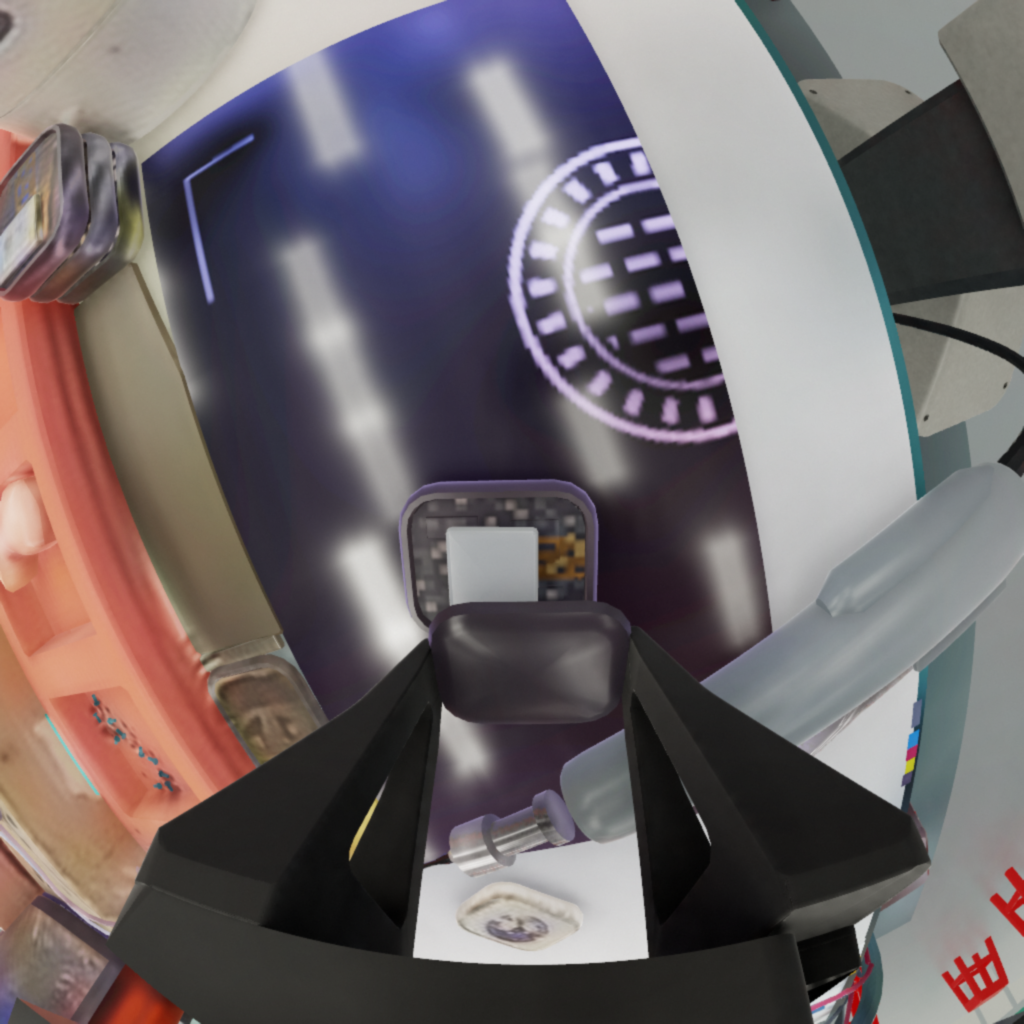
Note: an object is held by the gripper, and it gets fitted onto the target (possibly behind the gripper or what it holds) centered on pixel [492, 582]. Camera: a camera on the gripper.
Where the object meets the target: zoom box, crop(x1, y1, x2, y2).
crop(310, 460, 700, 850)
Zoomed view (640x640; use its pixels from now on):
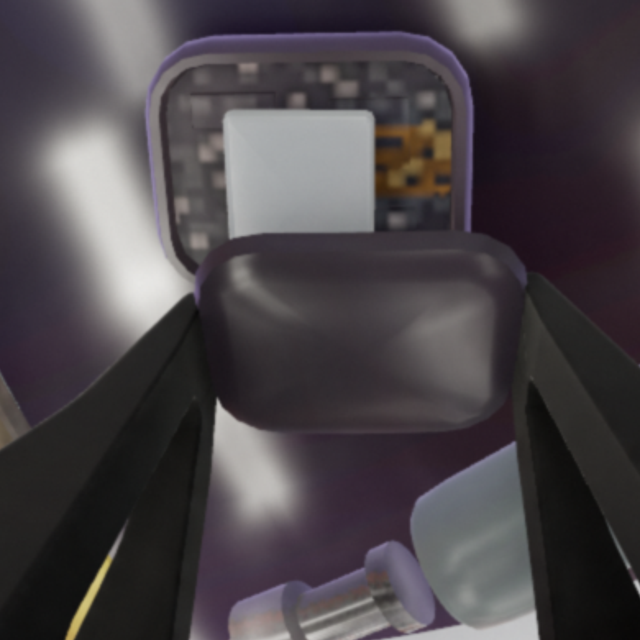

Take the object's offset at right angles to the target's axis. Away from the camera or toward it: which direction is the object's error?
Away from the camera.

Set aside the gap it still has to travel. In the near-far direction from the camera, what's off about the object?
It's too far from the camera.

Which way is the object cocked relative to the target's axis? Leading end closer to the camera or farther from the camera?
Closer

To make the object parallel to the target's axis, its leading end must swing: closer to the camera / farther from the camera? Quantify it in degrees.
13° farther
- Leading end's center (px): [361, 335]
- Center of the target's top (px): [299, 201]
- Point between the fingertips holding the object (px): [361, 318]
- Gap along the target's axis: 6.2 mm
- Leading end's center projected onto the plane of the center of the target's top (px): [362, 312]
